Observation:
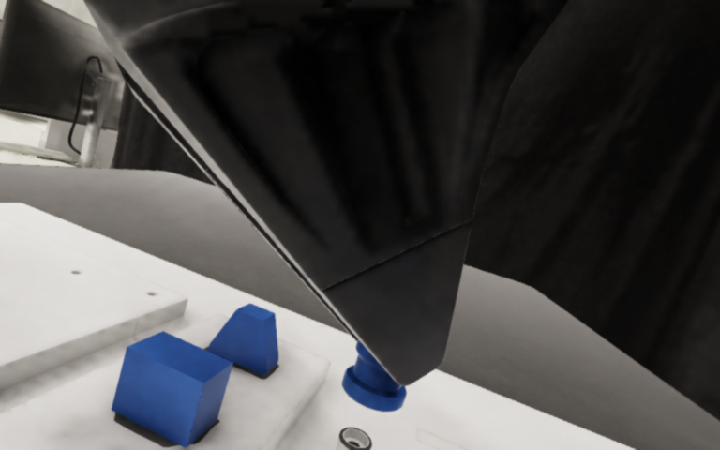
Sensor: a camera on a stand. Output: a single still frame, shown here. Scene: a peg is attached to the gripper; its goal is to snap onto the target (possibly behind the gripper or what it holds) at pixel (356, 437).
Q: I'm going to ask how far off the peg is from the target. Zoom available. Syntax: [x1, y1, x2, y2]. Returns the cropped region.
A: [290, 310, 430, 450]
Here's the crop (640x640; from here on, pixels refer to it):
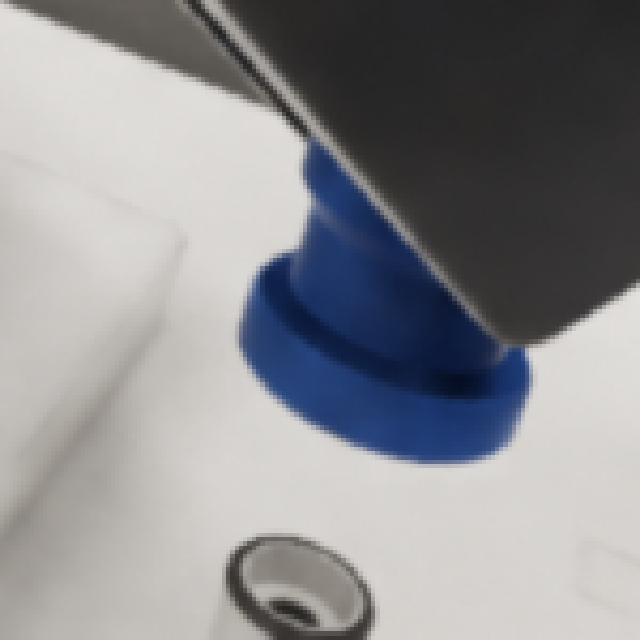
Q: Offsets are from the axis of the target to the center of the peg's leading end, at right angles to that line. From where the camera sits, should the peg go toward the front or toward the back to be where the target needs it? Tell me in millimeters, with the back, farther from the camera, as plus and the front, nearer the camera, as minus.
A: +7.5 mm
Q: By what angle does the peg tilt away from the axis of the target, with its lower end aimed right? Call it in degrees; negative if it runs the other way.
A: 1
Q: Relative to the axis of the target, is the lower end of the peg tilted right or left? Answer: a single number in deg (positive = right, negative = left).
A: 1
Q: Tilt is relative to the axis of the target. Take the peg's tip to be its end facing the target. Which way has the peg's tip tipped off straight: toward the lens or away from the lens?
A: Toward the lens, by 3°.
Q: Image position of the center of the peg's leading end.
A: [374, 382]
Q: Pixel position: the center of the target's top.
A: [303, 584]
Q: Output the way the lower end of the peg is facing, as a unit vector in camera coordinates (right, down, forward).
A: [-0.30, 0.95, 0.06]
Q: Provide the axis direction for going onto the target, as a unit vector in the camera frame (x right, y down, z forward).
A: [-0.30, 0.95, 0.12]
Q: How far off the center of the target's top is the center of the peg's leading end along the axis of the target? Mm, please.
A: 16.1 mm
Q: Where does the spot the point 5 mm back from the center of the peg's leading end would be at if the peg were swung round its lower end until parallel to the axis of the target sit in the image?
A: [405, 288]
